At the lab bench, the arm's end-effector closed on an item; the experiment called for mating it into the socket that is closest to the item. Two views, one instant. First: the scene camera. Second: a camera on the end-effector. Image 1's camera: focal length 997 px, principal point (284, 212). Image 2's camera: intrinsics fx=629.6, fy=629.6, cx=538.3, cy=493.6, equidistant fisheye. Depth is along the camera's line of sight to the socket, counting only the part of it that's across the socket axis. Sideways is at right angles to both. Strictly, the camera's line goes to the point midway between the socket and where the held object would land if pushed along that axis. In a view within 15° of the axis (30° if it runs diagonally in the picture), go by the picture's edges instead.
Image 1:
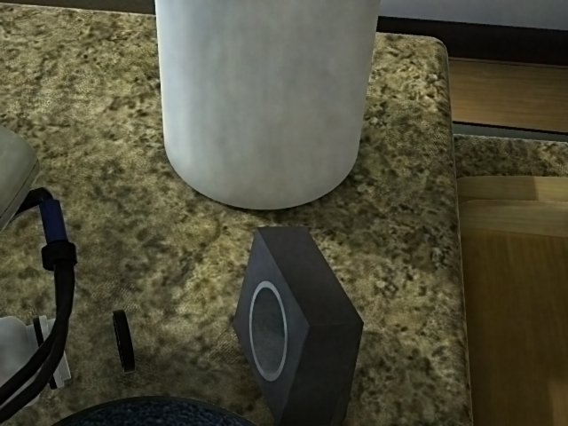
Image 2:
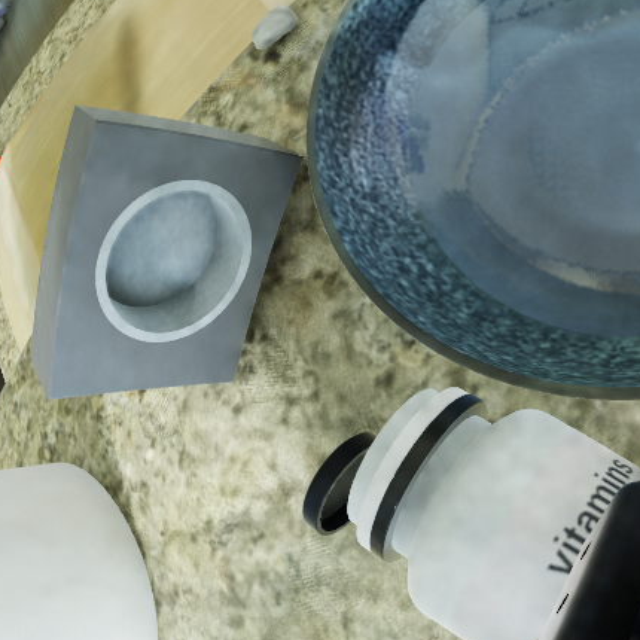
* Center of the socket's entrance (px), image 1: (267, 330)
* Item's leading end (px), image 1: (63, 348)
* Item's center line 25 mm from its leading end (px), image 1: (17, 360)
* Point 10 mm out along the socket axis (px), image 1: (251, 331)
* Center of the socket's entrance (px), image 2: (176, 264)
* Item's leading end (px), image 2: (395, 457)
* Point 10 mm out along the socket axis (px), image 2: (187, 274)
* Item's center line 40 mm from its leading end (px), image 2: (550, 553)
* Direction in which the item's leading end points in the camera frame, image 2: [-0.85, -0.52, 0.08]
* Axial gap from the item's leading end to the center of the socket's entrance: 0.1220 m
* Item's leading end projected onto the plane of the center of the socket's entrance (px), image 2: (180, 256)
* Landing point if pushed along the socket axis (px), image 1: (268, 334)
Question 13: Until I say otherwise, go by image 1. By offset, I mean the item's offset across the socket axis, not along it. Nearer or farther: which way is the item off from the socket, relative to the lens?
Nearer
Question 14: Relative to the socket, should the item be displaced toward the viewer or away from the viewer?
Away from the viewer
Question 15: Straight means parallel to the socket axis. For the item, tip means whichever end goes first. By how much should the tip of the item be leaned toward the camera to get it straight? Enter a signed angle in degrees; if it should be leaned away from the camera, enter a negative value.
-12°
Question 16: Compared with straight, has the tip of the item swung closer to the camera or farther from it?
closer
